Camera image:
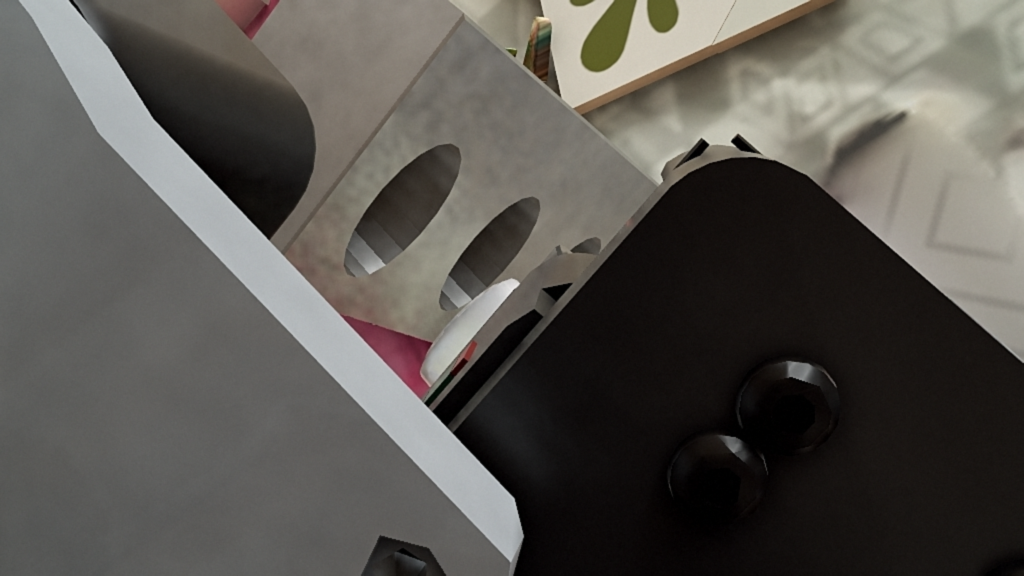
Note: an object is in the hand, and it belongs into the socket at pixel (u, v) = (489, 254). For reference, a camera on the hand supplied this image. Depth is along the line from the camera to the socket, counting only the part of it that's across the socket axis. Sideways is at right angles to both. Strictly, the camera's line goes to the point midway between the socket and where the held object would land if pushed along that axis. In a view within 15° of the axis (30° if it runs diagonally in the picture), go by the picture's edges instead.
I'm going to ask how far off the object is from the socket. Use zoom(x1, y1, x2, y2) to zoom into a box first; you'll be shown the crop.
zoom(250, 70, 660, 480)
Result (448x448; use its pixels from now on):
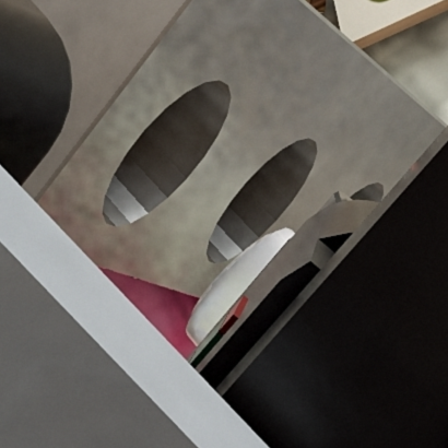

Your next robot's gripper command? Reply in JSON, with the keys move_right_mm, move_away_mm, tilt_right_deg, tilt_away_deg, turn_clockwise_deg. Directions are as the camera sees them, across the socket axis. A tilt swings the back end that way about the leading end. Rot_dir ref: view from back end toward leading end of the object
{"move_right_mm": 12.0, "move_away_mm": -5.5, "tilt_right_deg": 2, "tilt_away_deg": -10, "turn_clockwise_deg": 0}
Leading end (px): (233, 277)
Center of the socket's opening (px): (262, 202)
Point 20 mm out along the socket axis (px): (337, 278)
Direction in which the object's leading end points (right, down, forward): [-0.63, -0.68, 0.37]
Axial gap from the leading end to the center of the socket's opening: 3 mm
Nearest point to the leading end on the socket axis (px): (274, 214)
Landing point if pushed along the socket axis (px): (222, 264)
